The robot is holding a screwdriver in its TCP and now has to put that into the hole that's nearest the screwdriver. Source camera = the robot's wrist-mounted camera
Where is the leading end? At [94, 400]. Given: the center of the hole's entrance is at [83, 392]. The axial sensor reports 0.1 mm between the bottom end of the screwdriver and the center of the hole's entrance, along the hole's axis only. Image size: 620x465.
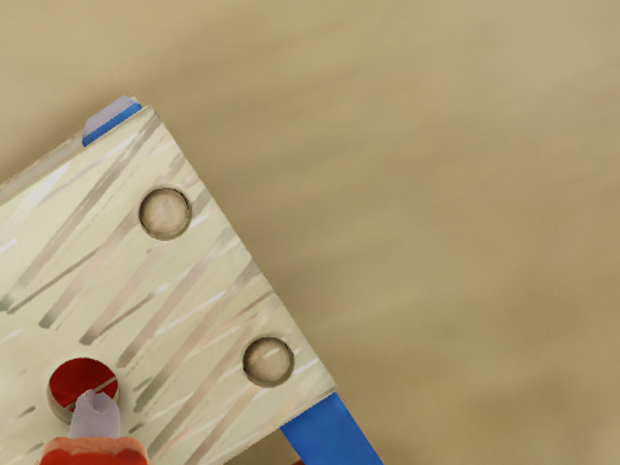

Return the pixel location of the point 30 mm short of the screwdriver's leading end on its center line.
[94, 450]
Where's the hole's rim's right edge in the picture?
[119, 393]
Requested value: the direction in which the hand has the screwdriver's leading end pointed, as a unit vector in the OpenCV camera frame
[-0.03, -0.13, 0.99]
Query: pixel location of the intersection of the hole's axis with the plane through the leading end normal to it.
[83, 393]
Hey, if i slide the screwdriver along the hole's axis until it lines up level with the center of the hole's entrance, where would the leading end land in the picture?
[94, 400]
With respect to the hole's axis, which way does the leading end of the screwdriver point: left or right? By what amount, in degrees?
0°
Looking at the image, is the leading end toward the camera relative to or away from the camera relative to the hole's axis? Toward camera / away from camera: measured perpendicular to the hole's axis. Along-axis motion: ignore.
away
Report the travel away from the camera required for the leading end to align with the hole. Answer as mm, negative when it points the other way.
-1.5
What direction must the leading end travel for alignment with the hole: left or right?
left
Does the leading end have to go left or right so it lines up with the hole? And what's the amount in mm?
left, 2.3 mm
